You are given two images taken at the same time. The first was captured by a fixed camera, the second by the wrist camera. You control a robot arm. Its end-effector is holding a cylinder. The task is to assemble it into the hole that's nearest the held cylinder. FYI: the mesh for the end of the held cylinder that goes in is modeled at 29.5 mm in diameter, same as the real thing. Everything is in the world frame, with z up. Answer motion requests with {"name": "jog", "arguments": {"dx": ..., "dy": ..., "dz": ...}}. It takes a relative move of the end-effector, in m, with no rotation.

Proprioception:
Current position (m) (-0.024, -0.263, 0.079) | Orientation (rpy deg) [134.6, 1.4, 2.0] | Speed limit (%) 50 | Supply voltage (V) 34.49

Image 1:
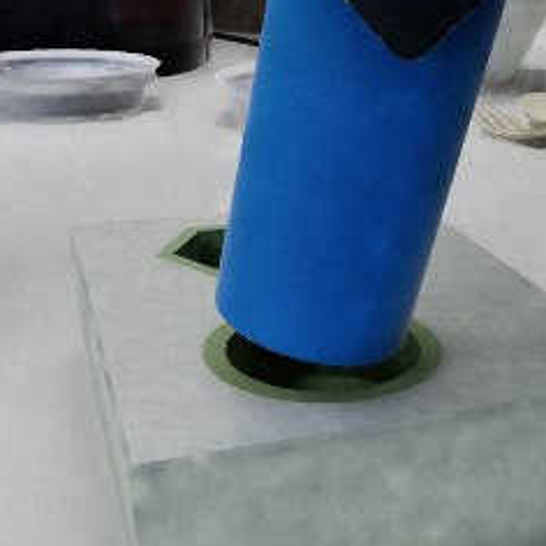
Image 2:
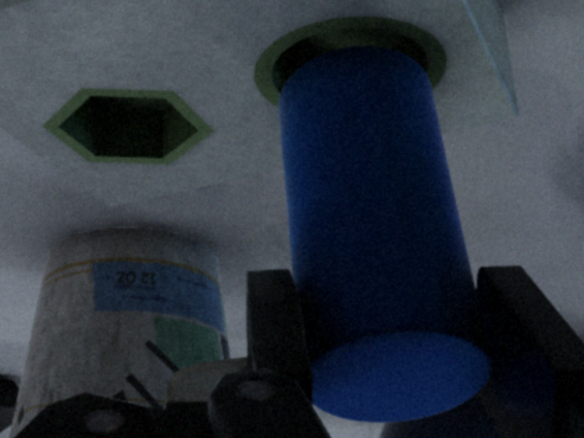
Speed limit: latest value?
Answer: 50%

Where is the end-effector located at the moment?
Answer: (-0.024, -0.263, 0.079)

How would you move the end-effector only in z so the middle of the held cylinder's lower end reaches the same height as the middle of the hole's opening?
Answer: {"name": "jog", "arguments": {"dx": 0.000, "dy": 0.000, "dz": -0.005}}
